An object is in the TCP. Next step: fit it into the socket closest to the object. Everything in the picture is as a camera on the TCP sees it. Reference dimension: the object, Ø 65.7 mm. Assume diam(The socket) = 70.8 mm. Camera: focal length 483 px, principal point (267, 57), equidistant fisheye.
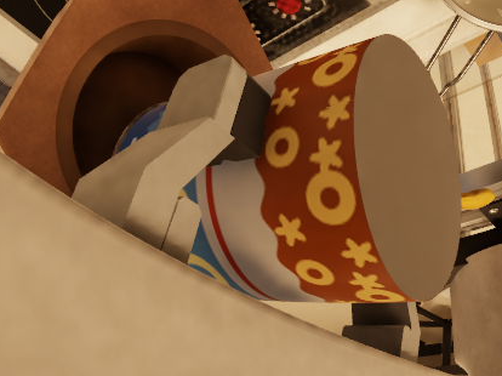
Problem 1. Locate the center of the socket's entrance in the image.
(170, 133)
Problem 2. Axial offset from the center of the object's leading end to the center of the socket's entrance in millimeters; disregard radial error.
12.2 mm
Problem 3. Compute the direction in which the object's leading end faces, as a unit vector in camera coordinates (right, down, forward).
[-0.77, 0.27, 0.57]
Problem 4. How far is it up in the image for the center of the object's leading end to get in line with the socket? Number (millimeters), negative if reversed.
21.5
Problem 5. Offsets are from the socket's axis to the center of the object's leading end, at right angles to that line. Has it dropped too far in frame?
Yes
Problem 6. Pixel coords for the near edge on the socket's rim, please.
(72, 120)
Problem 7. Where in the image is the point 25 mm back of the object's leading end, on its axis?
(245, 191)
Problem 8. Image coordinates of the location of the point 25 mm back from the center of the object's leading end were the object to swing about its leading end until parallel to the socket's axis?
(228, 205)
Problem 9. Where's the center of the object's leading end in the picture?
(189, 197)
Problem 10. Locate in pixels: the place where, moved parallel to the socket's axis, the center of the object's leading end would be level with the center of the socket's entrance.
(174, 194)
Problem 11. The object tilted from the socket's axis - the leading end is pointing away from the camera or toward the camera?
Toward
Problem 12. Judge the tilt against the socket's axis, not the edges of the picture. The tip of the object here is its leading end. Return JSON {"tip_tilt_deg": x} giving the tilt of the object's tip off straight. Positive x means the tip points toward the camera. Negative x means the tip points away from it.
{"tip_tilt_deg": 15}
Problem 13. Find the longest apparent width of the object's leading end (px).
196
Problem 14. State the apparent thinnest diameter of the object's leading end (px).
147
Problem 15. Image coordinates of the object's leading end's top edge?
(186, 102)
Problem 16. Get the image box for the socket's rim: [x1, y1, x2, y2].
[72, 34, 253, 232]
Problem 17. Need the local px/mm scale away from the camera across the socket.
2.6
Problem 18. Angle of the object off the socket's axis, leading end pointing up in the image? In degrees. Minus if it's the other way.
-10
